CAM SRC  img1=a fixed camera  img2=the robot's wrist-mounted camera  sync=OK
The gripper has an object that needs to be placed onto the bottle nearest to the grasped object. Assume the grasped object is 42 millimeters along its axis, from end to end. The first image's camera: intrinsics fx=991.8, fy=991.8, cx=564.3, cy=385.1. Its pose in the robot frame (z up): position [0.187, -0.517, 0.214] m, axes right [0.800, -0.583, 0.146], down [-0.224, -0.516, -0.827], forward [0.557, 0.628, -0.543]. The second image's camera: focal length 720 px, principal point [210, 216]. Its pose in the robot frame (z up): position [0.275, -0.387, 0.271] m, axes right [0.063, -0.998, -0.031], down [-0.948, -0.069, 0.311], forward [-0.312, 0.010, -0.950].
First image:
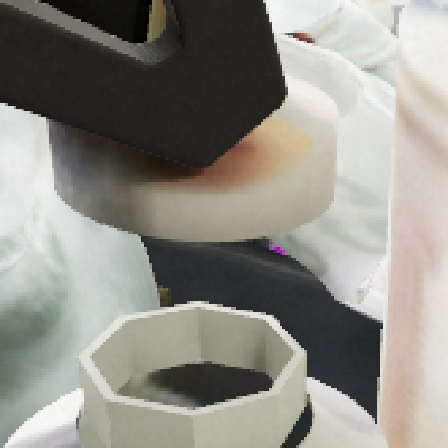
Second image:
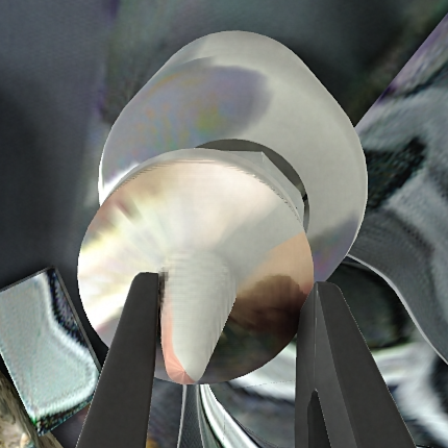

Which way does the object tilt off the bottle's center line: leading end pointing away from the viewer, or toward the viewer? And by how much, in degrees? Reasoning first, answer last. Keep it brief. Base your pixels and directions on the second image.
If it were straight, the object would be seen about 21° from end-on
It's seen about 20° from end-on
Its rear end leans 21 - 20 = 1° toward the viewer, so its leading end points away from the viewer
Answer: Away, 1 degree
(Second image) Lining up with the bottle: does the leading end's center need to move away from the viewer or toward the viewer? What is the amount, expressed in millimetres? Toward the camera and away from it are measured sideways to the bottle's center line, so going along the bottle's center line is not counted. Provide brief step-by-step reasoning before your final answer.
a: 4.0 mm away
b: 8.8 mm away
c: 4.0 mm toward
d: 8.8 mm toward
The second image: leading end at [198, 252], bottle at [231, 231]
The first image: leading end at [200, 187], bottle at [195, 353]
Let g be the gap along the axis, d the offset away from the second image's camera, and s the offset to the right in the second image
s ≈ -5.9 mm
In the second image it looks 3.6 mm out along the axis: 0.33 g + 0.94 d + 0.06 s = 3.6
In the first image it looks 23.4 mm out along the axis: 0.85 g - 0.16 d - 0.51 s = 23.4
Solving: g = 23.2 mm, d = -4.0 mm
Answer: a
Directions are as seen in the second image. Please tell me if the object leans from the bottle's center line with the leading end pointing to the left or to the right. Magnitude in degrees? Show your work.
Leading end at [198, 252]
30 mm back along its center line: [189, 327]
If it were straight, that would be at [188, 331]
The difference has a component of 1.5 px to the right
At about 7.44 px/mm, that's 1.5 / 7.44 = 0.2 mm
Its rear end leans asin(0.2 / 30) = 0° that way
Answer: 0 degrees
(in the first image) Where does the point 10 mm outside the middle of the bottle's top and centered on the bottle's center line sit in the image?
[191, 294]
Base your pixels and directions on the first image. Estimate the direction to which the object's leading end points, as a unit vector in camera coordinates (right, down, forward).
[-0.17, 0.83, 0.54]
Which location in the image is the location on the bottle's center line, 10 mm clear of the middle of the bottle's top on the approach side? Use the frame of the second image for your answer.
[230, 248]
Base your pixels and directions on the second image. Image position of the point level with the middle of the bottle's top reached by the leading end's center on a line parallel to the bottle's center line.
[203, 211]
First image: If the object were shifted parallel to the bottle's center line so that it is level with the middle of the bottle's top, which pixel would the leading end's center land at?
[208, 329]
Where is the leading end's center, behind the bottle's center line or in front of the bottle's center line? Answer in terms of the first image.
Behind
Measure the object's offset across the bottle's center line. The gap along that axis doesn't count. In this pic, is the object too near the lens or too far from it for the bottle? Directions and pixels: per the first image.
Too far
